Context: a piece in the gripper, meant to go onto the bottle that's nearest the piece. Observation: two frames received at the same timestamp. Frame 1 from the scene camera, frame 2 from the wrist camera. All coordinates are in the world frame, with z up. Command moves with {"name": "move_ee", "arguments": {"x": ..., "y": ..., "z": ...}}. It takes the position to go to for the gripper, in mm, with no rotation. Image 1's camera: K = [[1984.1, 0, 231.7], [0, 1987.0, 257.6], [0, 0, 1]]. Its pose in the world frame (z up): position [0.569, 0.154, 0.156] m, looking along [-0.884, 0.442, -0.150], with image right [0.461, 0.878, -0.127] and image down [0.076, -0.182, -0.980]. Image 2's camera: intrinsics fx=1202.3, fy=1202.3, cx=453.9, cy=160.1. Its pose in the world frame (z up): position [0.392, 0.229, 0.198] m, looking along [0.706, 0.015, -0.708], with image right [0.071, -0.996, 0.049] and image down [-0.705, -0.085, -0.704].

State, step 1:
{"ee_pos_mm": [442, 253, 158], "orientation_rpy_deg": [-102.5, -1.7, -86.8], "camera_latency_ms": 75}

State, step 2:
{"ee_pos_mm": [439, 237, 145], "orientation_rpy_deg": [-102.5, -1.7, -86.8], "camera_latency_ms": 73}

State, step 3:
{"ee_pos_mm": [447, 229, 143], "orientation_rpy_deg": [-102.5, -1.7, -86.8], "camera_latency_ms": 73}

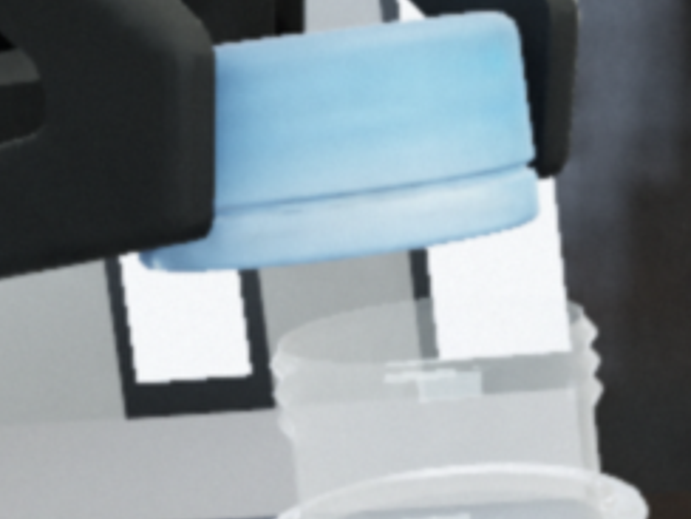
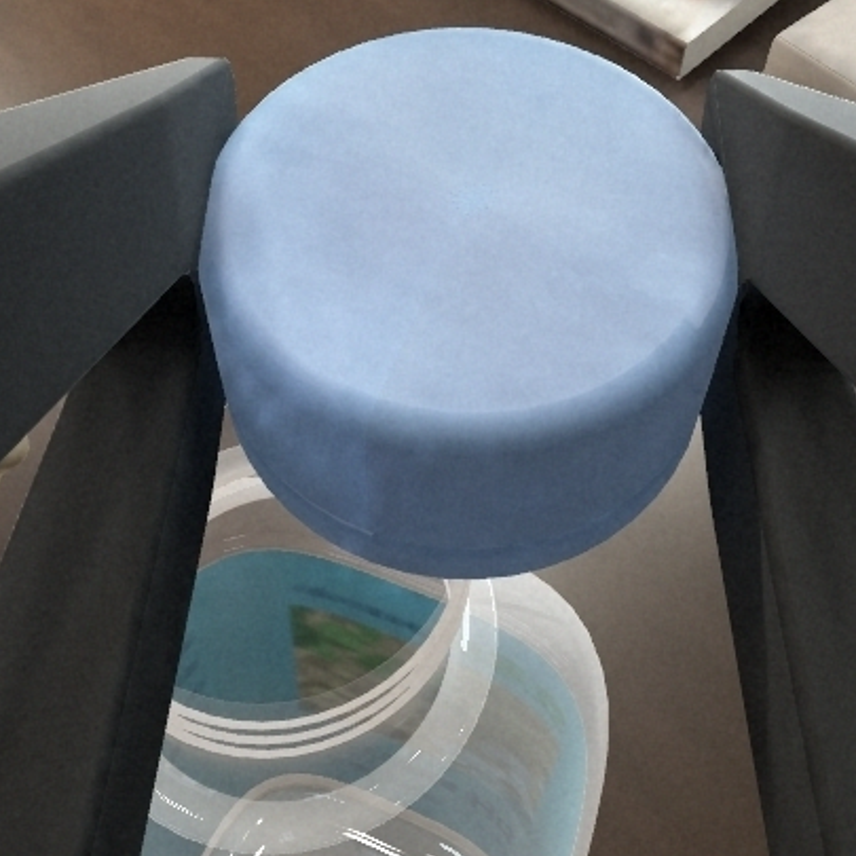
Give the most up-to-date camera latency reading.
73 ms

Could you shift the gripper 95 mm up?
{"name": "move_ee", "arguments": {"x": 447, "y": 229, "z": 238}}

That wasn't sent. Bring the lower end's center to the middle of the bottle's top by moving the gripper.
{"name": "move_ee", "arguments": {"x": 440, "y": 241, "z": 133}}
